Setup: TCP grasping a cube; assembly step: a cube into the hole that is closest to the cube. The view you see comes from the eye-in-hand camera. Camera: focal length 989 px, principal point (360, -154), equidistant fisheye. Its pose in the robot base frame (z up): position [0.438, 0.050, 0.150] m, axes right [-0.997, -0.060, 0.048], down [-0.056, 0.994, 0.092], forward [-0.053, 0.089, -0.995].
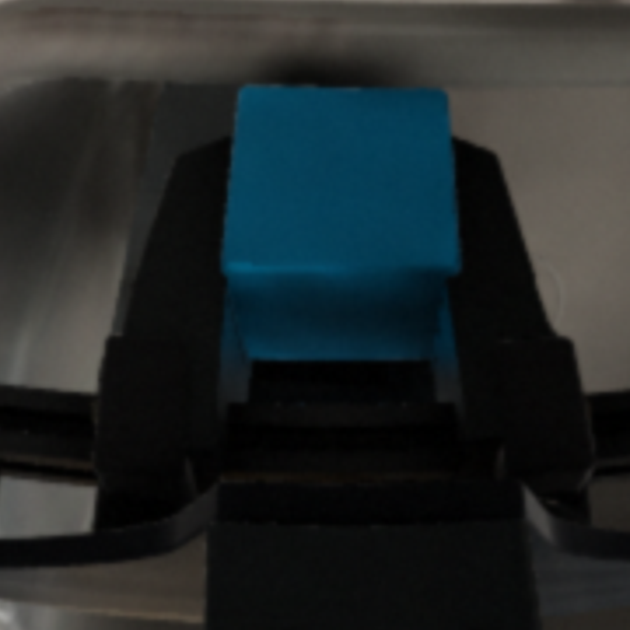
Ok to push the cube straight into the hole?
Not yet. Tilt the cube's tail end 6° away from the camera, pivoting on its leading end. Move the cube 6.9 mm left. Then slide it straight in.
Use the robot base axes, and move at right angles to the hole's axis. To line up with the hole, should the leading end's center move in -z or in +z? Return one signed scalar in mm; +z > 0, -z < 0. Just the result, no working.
-0.6
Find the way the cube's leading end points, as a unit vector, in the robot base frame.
[-0.01, 0.84, -0.54]
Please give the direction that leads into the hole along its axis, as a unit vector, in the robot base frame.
[0.00, 0.89, -0.45]
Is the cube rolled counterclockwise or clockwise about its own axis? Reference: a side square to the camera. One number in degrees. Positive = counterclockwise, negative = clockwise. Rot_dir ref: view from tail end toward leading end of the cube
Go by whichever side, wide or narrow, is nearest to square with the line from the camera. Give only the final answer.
4
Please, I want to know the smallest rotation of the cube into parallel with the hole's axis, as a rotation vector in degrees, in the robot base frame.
[6, 0, -1]
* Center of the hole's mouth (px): (291, 291)
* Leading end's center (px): (336, 275)
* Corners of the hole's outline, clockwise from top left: (198, 200), (395, 213), (399, 389), (173, 374)
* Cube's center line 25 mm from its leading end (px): (344, 192)
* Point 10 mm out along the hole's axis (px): (293, 257)
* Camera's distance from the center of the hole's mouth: 16.5 cm
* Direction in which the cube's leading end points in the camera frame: [-0.06, 0.79, 0.61]
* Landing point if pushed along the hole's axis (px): (334, 296)
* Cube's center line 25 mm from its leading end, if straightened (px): (347, 177)
